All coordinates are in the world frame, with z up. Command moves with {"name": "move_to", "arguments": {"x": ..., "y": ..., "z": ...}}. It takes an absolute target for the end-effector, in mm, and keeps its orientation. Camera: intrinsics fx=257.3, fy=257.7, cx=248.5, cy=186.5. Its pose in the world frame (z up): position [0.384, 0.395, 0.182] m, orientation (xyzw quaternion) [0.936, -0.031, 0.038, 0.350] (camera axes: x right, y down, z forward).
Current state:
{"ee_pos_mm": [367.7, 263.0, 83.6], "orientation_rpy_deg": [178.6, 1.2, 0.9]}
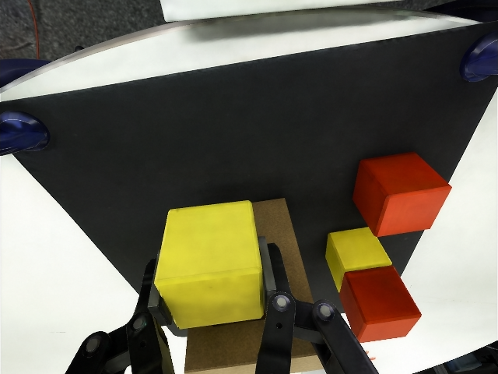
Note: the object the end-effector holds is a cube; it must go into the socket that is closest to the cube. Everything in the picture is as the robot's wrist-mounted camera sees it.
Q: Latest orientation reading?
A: [178.6, 1.2, 0.9]
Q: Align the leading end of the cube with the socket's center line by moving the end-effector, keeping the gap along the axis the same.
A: {"name": "move_to", "arguments": {"x": 378.7, "y": 264.0, "z": 73.0}}
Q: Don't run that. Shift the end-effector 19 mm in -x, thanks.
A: {"name": "move_to", "arguments": {"x": 348.7, "y": 263.0, "z": 83.6}}
